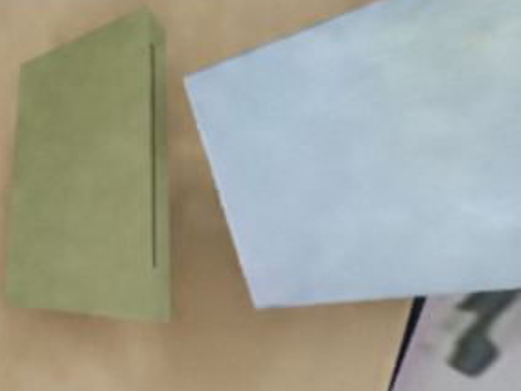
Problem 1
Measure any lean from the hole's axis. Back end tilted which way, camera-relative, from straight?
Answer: Away from the camera.
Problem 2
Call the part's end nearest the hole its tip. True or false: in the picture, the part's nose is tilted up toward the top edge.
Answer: False
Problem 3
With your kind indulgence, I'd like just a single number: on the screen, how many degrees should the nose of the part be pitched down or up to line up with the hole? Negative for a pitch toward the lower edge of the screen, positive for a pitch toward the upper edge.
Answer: +7.4°
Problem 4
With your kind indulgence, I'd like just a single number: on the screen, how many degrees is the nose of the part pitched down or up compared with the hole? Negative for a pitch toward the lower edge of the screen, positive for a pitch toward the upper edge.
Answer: -7.4°
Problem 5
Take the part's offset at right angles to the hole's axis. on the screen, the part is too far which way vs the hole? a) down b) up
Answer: a
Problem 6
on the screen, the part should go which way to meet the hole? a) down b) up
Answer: b
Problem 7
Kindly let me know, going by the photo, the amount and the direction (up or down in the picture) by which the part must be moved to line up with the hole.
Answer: Up, 13 mm
